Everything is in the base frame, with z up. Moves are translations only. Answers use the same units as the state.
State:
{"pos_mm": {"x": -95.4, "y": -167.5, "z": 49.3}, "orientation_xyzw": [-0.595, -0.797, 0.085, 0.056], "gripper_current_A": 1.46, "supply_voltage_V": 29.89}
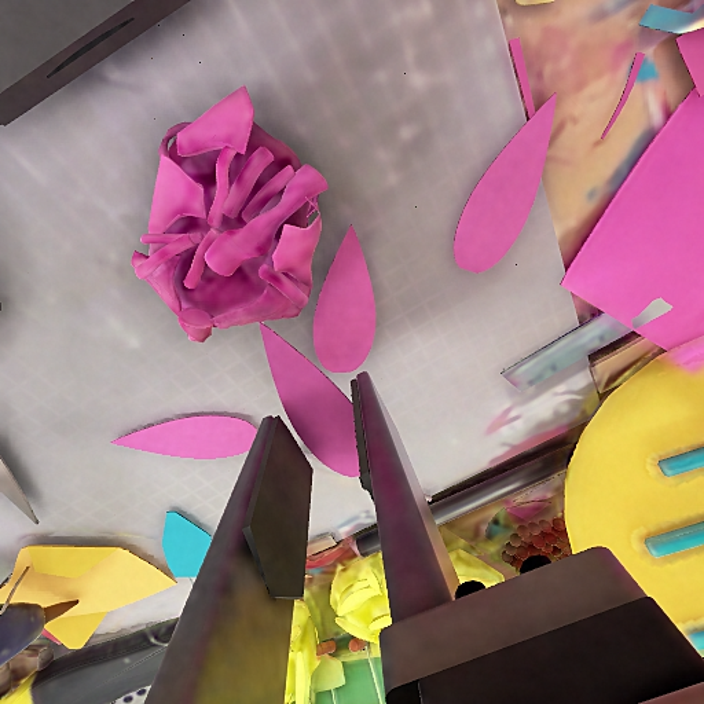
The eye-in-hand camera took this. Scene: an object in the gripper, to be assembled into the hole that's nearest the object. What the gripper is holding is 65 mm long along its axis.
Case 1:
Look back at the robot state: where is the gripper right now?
{"x": -95.4, "y": -167.5, "z": 49.3}
